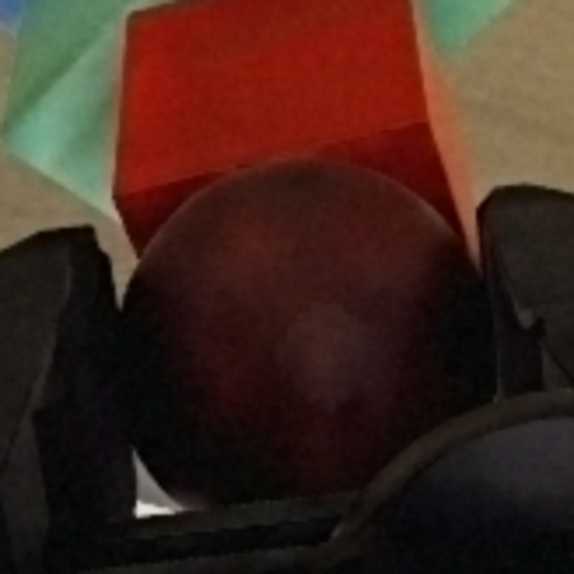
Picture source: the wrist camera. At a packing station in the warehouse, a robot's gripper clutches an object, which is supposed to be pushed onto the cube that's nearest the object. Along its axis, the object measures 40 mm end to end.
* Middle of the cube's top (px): x=308, y=275
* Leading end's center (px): x=302, y=287
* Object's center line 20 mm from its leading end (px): x=311, y=443
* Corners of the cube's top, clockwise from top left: x=97, y=199, x=425, y=113, x=502, y=346, x=206, y=419
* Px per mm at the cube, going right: 11.1
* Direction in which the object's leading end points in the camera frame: [-0.07, -0.55, 0.83]
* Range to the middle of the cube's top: 15.7 cm
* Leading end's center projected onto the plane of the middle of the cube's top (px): x=301, y=275
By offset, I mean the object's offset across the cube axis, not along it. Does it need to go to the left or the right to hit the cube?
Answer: right
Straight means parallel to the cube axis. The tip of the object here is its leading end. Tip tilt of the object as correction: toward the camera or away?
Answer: As correction, the tip should be tilted 4° toward the camera.
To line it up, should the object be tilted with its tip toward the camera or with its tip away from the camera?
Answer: Tilt it 4° with its tip toward the camera.
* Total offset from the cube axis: 0.6 mm
